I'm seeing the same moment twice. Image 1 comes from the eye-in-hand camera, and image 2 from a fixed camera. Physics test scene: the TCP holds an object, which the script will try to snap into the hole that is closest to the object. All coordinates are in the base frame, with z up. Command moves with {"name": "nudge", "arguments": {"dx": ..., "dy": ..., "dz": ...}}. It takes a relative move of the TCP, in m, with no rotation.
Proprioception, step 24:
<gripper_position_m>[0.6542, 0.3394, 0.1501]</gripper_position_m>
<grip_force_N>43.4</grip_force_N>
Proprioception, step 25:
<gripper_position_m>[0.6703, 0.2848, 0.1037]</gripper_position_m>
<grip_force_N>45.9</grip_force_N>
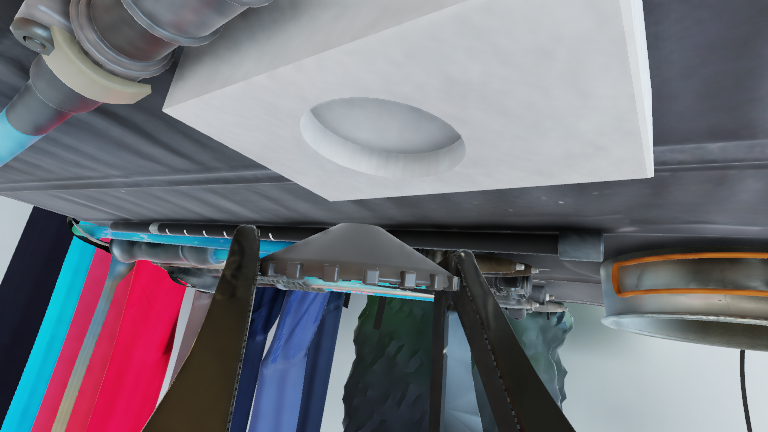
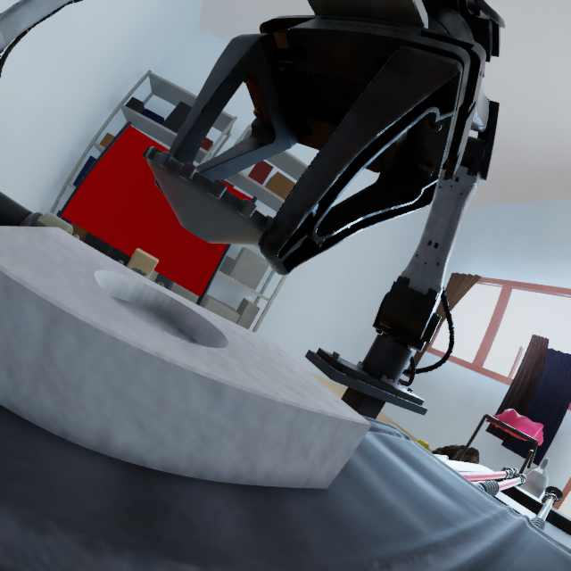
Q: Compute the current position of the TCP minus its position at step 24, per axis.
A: [0.0161, -0.0546, -0.0464]
